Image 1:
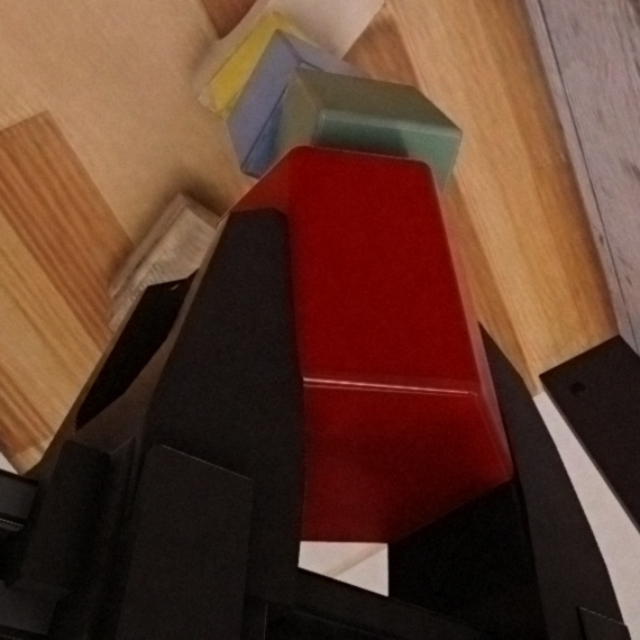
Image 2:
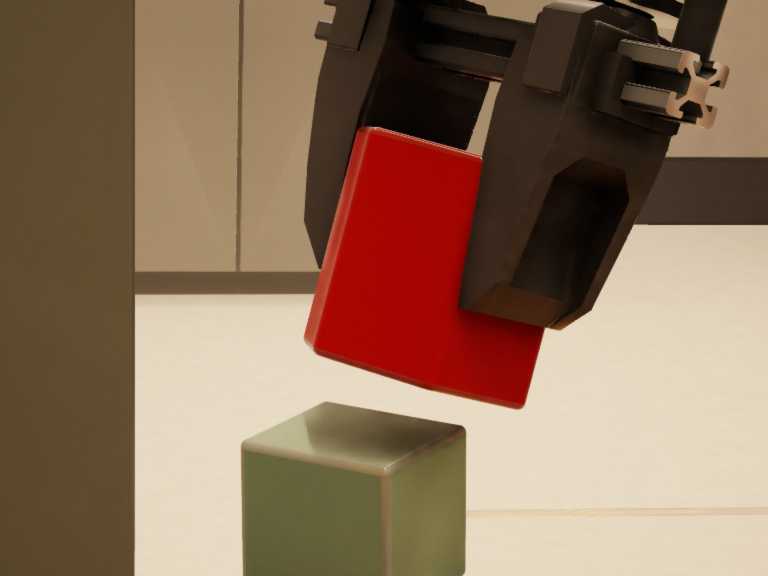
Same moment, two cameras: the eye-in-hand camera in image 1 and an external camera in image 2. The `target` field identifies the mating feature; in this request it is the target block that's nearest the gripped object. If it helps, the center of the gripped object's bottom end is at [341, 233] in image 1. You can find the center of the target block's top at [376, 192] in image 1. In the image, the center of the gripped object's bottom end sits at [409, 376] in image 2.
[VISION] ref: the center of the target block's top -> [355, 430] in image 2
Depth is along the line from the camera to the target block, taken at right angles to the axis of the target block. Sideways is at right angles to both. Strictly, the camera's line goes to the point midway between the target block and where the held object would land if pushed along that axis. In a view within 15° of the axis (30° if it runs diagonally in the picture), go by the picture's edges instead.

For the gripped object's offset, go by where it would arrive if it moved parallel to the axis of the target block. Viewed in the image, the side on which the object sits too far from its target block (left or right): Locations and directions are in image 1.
Left
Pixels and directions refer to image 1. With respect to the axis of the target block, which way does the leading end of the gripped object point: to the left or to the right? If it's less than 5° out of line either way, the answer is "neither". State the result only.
right
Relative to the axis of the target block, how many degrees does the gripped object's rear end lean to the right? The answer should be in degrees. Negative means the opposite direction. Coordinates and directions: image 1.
-16
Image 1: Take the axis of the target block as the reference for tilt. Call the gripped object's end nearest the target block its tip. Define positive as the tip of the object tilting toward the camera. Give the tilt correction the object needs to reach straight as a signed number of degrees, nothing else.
-10
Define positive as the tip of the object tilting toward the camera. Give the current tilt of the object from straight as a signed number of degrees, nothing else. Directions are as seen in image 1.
10
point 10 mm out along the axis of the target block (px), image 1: [391, 218]
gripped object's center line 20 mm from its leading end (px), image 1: [345, 334]
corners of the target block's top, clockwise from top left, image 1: [318, 109], [467, 132], [428, 264], [283, 253]
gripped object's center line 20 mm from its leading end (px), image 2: [441, 264]
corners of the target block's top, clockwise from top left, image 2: [237, 437], [324, 396], [470, 424], [389, 468]
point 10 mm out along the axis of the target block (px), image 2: [356, 375]
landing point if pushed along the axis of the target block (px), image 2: [407, 433]
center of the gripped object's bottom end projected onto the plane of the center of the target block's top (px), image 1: [330, 205]
